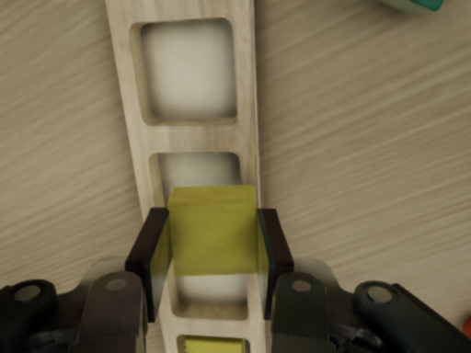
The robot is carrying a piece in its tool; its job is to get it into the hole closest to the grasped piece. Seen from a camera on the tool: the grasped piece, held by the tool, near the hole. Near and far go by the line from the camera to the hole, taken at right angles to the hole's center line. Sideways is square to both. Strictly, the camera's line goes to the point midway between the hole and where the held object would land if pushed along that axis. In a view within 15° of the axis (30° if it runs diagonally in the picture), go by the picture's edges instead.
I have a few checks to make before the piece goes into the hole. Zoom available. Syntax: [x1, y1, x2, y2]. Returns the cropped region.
[70, 70, 320, 320]
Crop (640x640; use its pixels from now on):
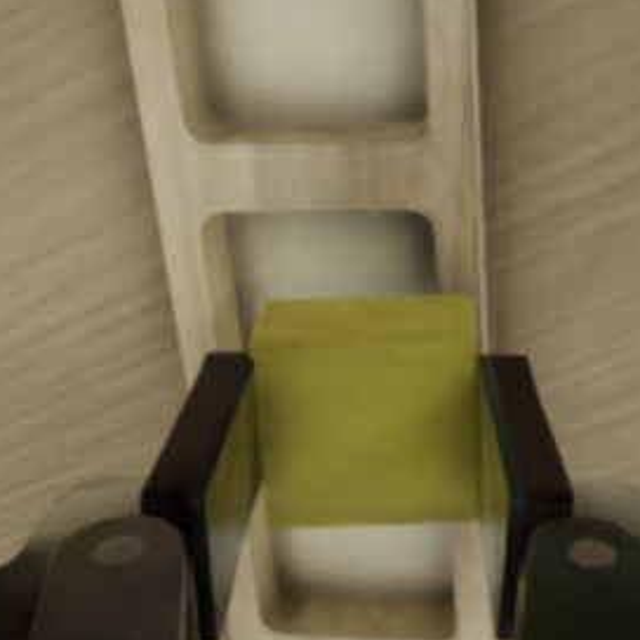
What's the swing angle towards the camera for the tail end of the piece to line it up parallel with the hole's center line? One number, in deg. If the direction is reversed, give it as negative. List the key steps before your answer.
If it were straight, the piece would be seen about 31° from end-on
It's seen about 28° from end-on
Its tail end leans 31 - 28 = 3° closer to the camera, so its leading end points farther from the camera
So: -3
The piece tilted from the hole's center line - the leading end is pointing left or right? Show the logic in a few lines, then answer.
Leading end at (372, 383)
10 mm back along its center line: (369, 415)
If it were straight, that would be at (360, 416)
The difference has a component of 8.0 px right
At about 6.66 px/mm, that's 8.0 / 6.66 = 1.2 mm
Its tail end leans asin(1.2 / 10) = 7° that way, so its leading end points left
So: left
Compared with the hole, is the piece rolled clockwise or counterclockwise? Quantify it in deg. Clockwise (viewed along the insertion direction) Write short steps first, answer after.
Across its leading end, its midline runs from (272, 386) to (471, 380)
Matched to the hole, that would run from (273, 388) to (471, 378)
So it's rolled about 1° clockwise
So: 1 degree clockwise
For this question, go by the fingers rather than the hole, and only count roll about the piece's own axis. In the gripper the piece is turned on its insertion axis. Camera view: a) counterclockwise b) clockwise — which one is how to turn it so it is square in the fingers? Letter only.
b
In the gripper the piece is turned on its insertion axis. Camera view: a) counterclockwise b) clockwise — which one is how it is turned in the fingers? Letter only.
a
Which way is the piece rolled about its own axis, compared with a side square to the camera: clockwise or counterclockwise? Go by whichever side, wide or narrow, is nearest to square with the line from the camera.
counterclockwise
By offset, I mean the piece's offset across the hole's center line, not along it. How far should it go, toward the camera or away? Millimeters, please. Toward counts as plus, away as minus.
+0.7 mm
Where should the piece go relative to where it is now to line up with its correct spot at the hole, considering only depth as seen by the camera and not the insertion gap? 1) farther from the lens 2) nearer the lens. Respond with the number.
2
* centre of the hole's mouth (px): (324, 320)
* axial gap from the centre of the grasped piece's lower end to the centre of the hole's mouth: 11.7 mm
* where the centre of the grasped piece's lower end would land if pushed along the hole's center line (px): (384, 350)
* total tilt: 8 degrees
